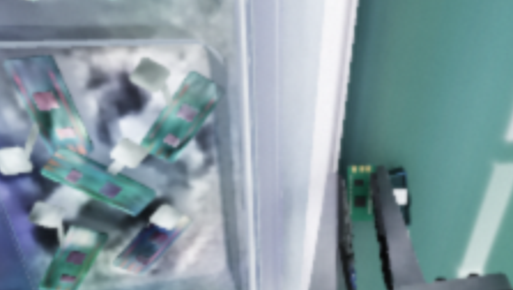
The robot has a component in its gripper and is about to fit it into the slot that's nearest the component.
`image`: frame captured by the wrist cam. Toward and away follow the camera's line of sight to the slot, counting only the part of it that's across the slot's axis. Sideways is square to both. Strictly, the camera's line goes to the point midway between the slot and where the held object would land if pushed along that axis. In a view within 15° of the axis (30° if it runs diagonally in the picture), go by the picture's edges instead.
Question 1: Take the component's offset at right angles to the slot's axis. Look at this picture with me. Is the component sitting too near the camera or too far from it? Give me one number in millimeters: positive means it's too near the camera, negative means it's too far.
+23.4 mm
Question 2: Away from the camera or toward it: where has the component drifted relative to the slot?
Toward it
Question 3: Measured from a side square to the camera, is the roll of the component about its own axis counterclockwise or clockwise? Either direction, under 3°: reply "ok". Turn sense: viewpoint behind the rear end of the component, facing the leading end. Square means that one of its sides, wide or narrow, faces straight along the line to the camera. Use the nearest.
clockwise
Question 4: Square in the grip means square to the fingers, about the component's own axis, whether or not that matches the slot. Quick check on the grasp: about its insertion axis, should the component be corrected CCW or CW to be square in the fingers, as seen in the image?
CCW
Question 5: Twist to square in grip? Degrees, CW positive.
-9°
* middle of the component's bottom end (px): (360, 193)
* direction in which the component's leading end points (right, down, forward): [-0.05, -0.58, 0.81]
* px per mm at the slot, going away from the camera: 1.6
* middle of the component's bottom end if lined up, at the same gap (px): (400, 217)
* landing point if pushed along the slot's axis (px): (354, 180)
